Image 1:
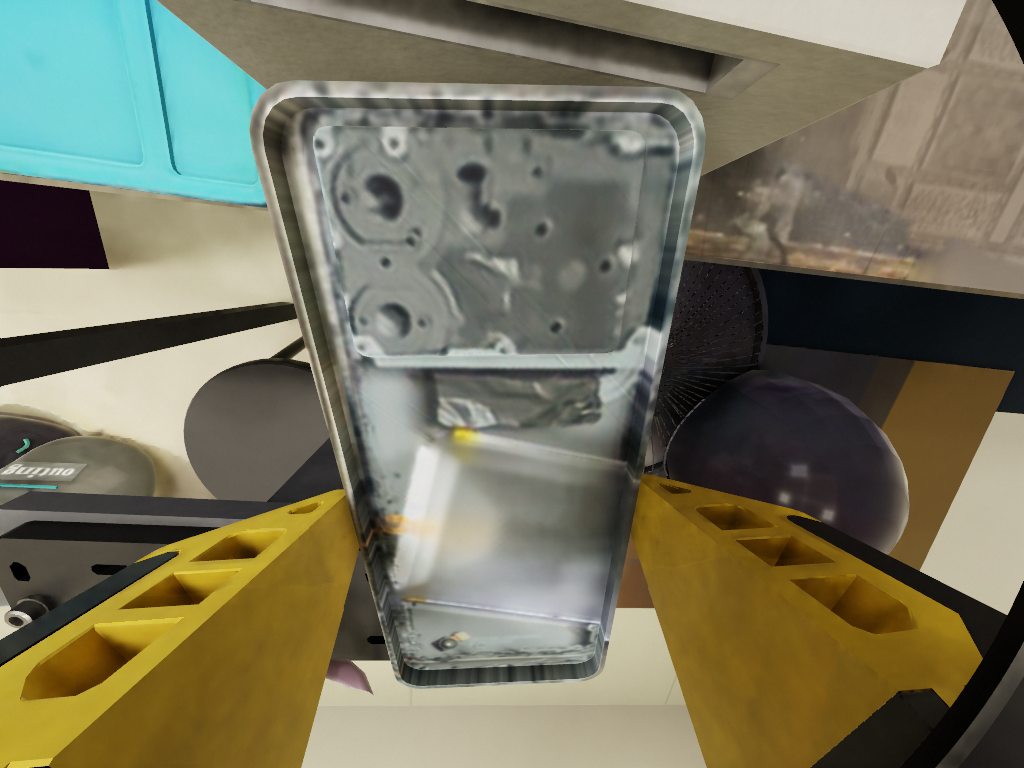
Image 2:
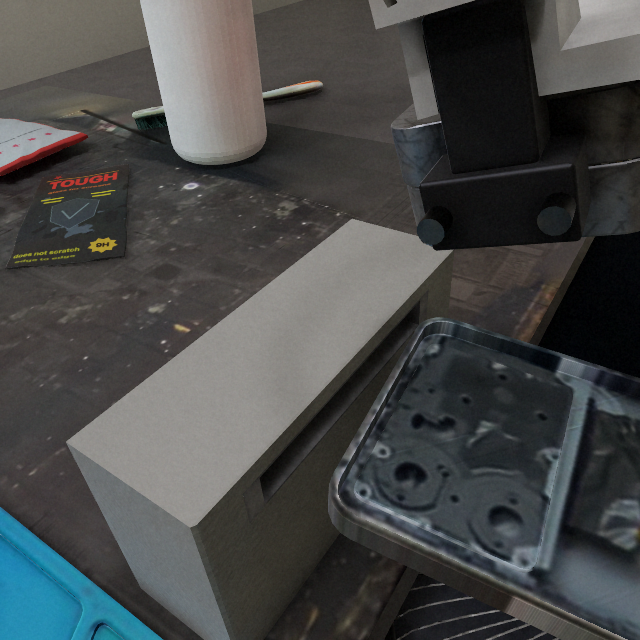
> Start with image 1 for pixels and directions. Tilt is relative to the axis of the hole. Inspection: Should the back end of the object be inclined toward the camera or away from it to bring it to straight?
The back end should be inclined 5° toward the camera.
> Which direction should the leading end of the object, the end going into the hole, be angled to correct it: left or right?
right
